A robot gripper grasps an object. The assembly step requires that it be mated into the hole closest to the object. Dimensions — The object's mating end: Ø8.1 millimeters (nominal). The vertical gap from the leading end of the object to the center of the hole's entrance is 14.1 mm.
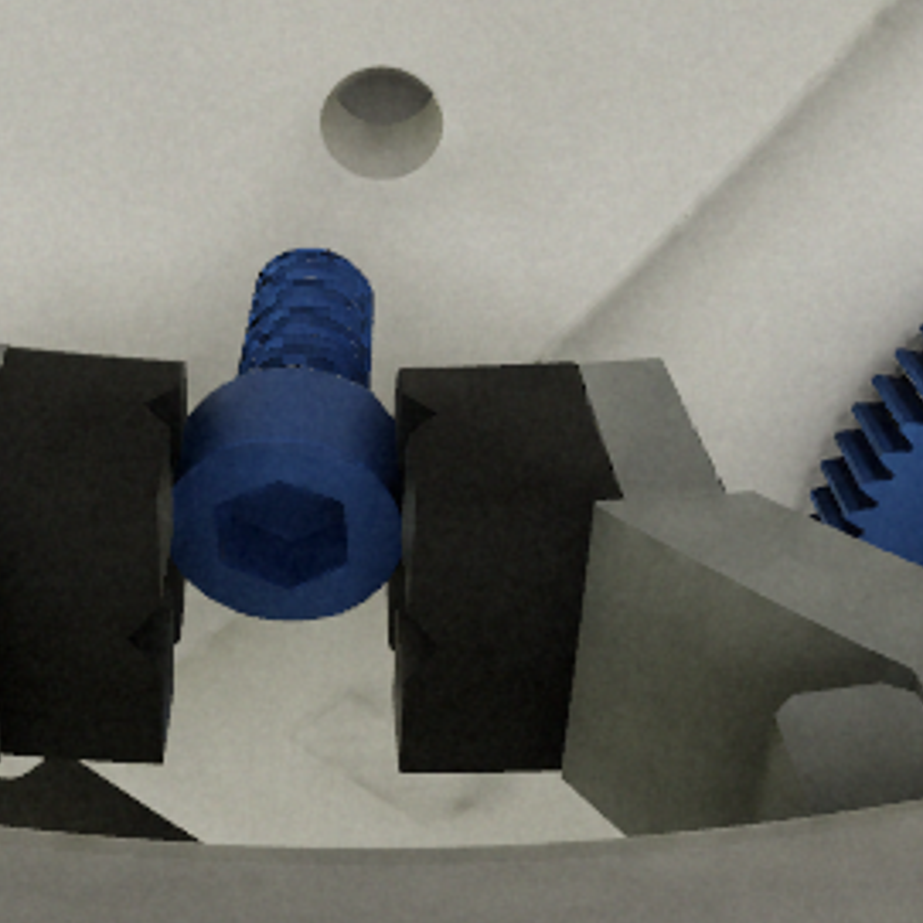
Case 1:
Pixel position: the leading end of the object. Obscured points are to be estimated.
(314, 297)
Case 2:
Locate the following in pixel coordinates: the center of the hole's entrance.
(381, 124)
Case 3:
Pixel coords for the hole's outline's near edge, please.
(387, 67)
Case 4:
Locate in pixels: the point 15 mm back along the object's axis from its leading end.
(299, 410)
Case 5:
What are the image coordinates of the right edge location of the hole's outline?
(442, 129)
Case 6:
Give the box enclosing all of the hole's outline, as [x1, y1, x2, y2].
[321, 68, 441, 179]
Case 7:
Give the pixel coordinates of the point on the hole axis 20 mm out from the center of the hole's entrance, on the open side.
(376, 221)
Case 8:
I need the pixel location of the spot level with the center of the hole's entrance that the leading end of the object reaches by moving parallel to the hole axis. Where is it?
(324, 222)
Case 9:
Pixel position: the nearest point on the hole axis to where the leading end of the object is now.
(378, 189)
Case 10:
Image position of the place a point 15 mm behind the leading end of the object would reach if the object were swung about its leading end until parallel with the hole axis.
(300, 398)
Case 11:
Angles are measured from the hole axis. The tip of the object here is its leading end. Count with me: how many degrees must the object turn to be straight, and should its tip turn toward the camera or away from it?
3 degrees, away from the camera.
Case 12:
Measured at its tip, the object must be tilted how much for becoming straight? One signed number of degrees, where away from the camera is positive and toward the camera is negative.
+3°
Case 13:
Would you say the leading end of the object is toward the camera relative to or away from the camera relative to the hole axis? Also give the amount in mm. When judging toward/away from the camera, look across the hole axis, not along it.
Away, 8.5 mm
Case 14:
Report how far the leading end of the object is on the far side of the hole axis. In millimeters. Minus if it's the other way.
8.5
